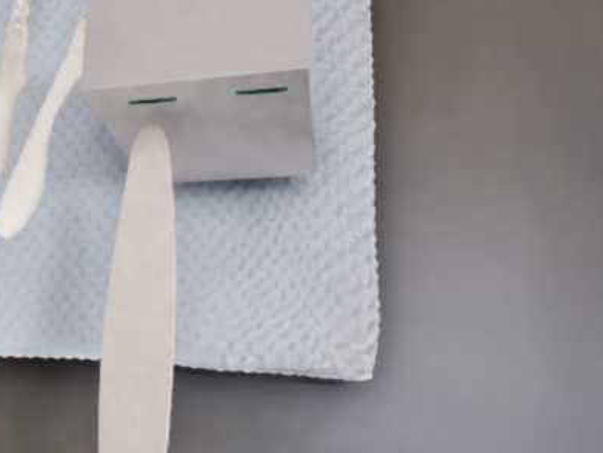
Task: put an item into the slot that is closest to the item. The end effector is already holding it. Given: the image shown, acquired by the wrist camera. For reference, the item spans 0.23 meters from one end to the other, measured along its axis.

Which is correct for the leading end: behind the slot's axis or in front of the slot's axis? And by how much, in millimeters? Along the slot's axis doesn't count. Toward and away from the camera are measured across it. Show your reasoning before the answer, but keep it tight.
Leading end at (151, 124), slot at (152, 101)
Gap along the axis ≈ 4.3 mm
Pushed straight in, it lands at (151, 109)
Its miss has a component of 8.2 px away from the viewer
Scale that way ≈ 1.89 px/mm
Offset = 8.2 / 1.89 = 4.3 mm
Final answer: 4.3 mm behind
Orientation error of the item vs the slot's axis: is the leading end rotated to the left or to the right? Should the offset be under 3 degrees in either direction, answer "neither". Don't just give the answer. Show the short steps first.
Leading end at (151, 124)
50 mm back along its center line: (142, 313)
If it were straight, that would be at (142, 314)
The difference has a component of 0.7 px to the right
At about 4.14 px/mm, that's 0.7 / 4.14 = 0.2 mm
Its tail end leans asin(0.2 / 50) = 0° that way
Final answer: neither
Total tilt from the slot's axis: 2 degrees
